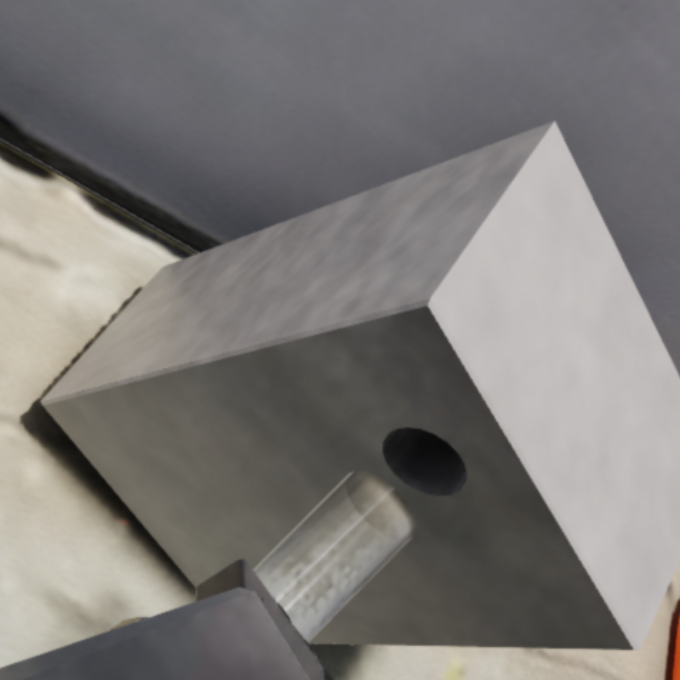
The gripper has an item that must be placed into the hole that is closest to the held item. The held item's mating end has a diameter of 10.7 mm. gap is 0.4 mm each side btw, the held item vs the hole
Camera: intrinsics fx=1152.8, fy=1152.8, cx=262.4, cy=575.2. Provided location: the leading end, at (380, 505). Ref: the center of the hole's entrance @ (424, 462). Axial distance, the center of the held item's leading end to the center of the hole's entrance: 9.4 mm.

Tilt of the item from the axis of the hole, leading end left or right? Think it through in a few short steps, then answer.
Leading end at (380, 505)
10 mm back along its center line: (327, 559)
If it were straight, that would be at (342, 565)
The difference has a component of 16.0 px left
At about 8.57 px/mm, that's 16.0 / 8.57 = 1.9 mm
Its back end leans asin(1.9 / 10) = 11° that way, so its leading end points right
Final answer: right
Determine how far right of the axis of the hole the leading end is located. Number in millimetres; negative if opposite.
-1.6
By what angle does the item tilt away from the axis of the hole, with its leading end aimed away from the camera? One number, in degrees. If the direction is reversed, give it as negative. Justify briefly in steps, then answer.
If it were straight, the item would be seen about 55° from end-on
It's seen about 61° from end-on
Its back end leans 61 - 55 = 6° farther from the camera, so its leading end points closer to the camera
Final answer: -6
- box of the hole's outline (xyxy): [383, 427, 466, 496]
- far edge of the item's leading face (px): (369, 524)
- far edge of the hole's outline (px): (409, 485)
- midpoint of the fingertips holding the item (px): (250, 616)
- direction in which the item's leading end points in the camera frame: [0.66, -0.65, 0.38]
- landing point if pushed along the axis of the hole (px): (414, 453)
